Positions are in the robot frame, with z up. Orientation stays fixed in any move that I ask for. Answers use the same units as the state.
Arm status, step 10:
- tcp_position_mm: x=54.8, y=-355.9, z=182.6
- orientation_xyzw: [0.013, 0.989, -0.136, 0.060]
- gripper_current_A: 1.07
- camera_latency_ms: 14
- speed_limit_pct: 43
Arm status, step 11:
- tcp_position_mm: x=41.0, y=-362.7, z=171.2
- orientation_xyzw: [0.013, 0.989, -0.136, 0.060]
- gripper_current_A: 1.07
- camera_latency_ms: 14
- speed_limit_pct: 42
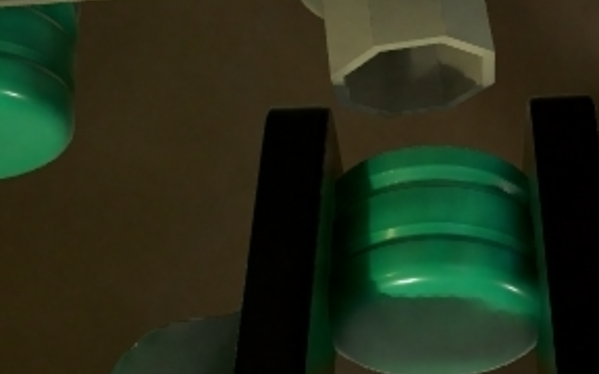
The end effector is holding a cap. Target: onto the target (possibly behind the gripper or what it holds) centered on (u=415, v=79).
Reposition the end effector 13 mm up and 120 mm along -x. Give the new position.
x=-79.0, y=-362.7, z=184.2
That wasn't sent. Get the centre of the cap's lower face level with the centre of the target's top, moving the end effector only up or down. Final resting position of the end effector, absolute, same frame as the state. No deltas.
x=41.0, y=-362.7, z=158.9
